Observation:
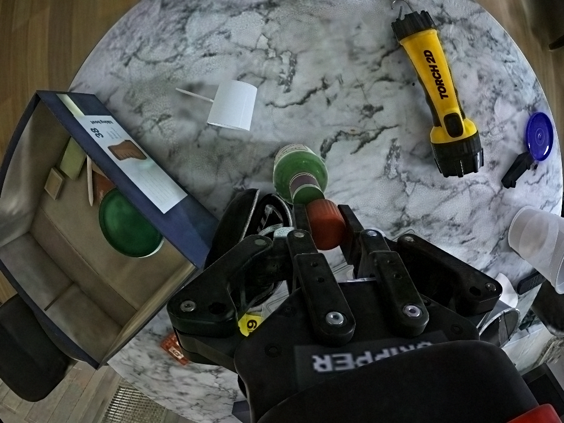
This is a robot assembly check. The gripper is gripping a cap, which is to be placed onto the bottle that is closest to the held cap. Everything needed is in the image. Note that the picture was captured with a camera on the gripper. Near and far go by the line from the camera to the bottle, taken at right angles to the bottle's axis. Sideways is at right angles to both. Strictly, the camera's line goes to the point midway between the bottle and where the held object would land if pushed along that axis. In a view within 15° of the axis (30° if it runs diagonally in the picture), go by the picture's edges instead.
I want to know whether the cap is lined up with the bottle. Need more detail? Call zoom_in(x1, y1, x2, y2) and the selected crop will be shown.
zoom_in(250, 160, 350, 260)
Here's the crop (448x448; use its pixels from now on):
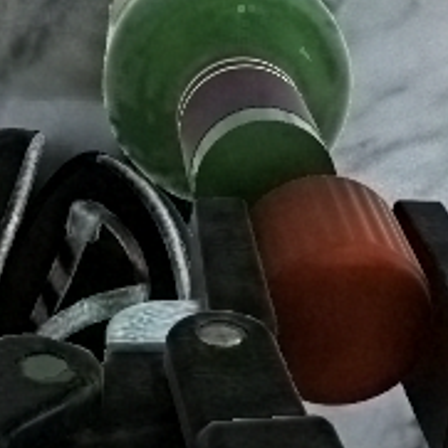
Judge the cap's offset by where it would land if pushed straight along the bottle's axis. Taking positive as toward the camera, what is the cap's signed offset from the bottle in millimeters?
-9.4 mm
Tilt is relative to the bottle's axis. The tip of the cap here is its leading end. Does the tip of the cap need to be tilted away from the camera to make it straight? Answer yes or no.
yes
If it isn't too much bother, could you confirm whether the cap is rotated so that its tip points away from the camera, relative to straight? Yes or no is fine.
No
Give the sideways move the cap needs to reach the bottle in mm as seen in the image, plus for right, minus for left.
-3.5 mm
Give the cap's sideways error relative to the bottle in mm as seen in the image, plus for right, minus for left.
+3.5 mm
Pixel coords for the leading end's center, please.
(317, 252)
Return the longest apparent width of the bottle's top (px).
146
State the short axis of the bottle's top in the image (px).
137
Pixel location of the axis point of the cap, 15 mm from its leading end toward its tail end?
(335, 305)
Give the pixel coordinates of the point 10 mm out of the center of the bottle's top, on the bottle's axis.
(273, 211)
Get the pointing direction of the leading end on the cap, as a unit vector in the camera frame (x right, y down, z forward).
[-0.03, -0.43, 0.90]
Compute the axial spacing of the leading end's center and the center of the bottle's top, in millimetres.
5.7
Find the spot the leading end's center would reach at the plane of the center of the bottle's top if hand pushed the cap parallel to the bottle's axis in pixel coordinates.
(311, 239)
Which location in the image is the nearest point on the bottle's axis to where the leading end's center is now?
(270, 202)
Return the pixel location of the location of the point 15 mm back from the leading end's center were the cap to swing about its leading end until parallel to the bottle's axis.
(333, 292)
